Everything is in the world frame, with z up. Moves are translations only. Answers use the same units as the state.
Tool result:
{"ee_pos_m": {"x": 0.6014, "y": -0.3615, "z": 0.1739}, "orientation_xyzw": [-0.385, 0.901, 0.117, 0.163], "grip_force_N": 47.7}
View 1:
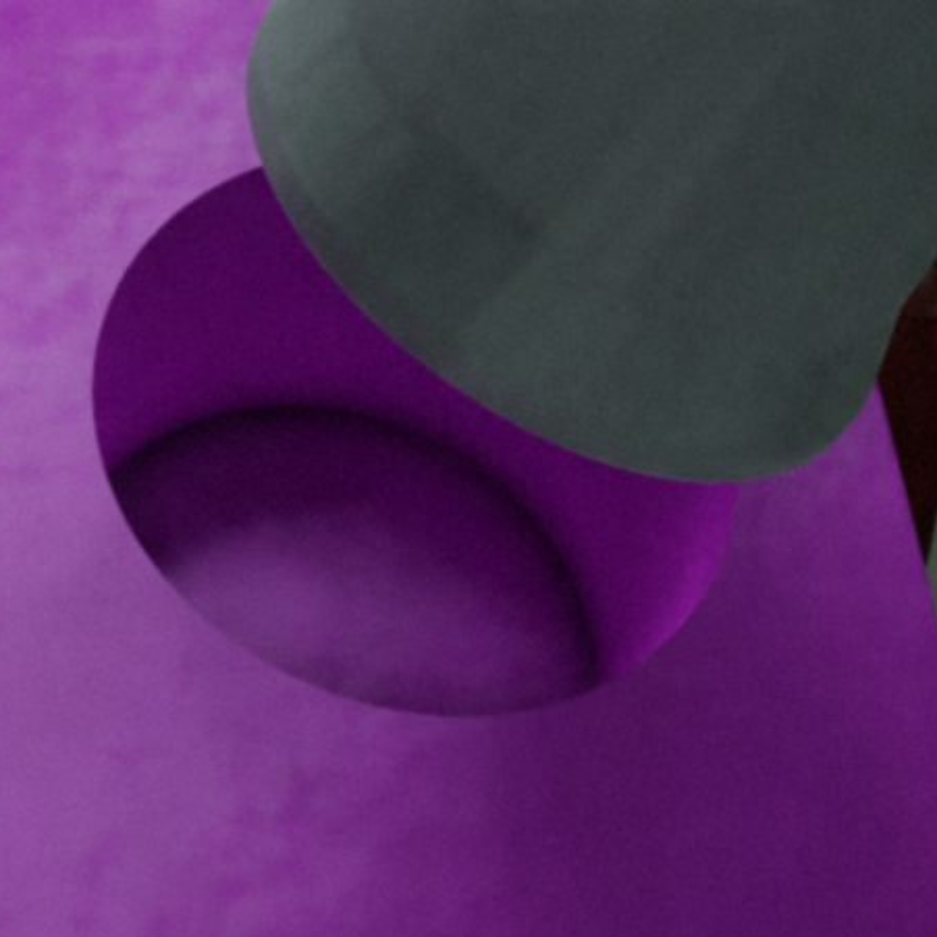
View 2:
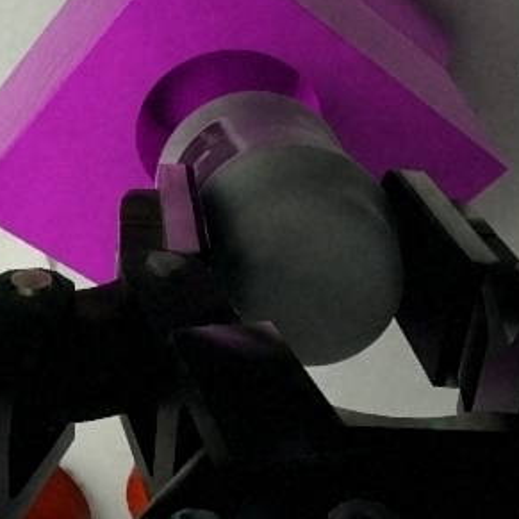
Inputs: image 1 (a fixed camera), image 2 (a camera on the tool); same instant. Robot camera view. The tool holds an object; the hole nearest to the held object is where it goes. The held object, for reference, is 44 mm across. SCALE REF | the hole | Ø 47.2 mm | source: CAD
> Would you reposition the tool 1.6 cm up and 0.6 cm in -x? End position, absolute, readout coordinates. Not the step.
{"x": 0.5954, "y": -0.3615, "z": 0.1899}
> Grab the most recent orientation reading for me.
[-0.385, 0.901, 0.117, 0.163]
